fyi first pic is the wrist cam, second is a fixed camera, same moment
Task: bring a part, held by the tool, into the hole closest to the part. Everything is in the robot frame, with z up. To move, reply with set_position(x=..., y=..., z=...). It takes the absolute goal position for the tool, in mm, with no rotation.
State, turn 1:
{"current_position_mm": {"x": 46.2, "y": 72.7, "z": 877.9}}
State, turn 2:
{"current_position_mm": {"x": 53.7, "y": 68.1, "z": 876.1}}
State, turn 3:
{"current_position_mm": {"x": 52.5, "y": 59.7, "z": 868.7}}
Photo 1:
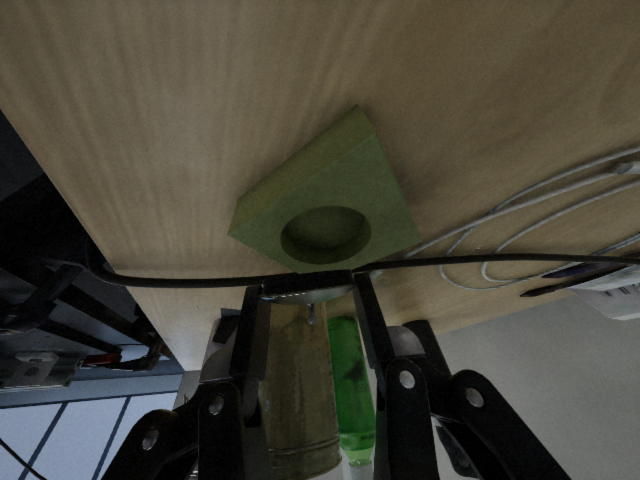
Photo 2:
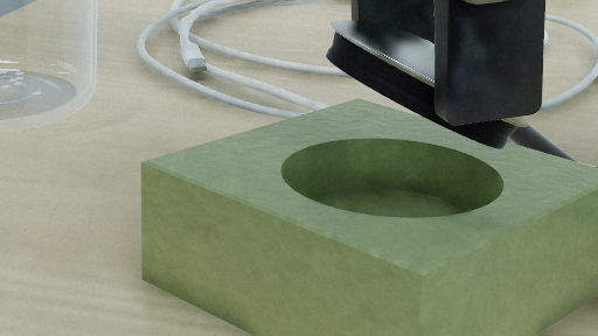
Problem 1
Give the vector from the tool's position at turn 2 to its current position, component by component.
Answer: {"x": -1.2, "y": -8.4, "z": -7.4}
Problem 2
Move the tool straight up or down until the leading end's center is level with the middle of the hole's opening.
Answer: set_position(x=52.5, y=59.7, z=846.2)
